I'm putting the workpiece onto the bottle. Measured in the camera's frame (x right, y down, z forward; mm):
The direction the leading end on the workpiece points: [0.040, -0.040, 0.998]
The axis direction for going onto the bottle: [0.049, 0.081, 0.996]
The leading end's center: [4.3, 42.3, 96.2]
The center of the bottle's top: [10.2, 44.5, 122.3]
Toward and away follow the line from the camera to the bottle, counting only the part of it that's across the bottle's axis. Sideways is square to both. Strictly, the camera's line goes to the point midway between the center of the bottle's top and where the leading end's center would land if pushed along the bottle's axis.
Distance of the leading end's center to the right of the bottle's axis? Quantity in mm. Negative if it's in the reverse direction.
-4.6
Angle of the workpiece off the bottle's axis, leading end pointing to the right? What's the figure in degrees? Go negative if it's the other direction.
0
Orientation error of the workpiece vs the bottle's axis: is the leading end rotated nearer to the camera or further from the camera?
Nearer
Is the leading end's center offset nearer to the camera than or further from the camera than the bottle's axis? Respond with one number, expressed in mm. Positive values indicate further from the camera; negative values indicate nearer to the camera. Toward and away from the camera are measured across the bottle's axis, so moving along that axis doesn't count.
-0.3
